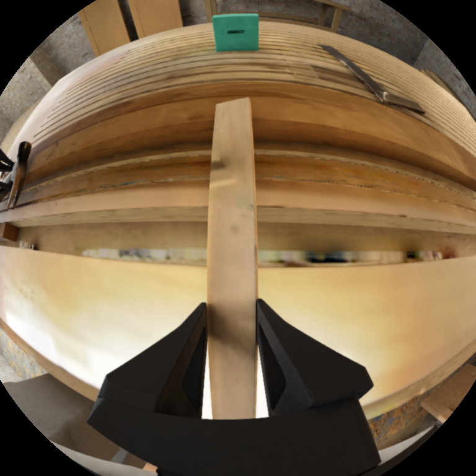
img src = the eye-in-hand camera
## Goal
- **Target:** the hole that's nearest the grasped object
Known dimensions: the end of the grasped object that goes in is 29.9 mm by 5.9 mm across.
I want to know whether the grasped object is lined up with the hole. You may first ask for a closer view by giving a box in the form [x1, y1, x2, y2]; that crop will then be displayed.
[80, 0, 290, 210]
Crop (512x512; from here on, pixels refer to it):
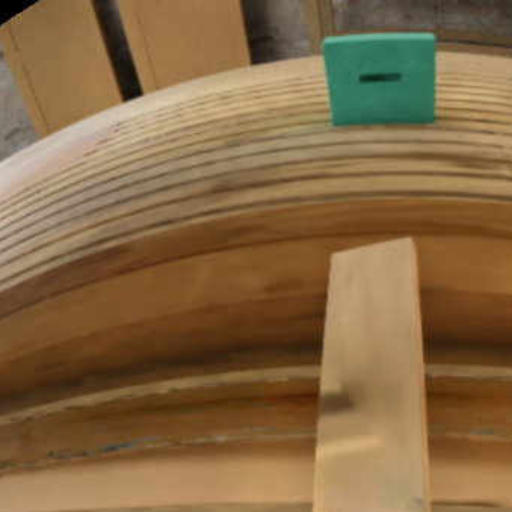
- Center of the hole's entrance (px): (380, 77)
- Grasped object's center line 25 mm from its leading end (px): (372, 294)
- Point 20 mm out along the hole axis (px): (379, 83)
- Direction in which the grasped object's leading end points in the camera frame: [-0.01, -0.98, 0.19]
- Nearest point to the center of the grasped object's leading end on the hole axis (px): (370, 248)
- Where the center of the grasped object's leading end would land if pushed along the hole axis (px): (381, 78)
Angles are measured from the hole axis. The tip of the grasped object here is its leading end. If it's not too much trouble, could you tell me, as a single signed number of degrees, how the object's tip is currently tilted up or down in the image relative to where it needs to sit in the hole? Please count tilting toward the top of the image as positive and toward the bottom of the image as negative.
+3°
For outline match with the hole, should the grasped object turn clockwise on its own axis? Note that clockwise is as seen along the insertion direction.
Yes
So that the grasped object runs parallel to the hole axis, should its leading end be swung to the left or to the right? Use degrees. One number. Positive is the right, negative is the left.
1
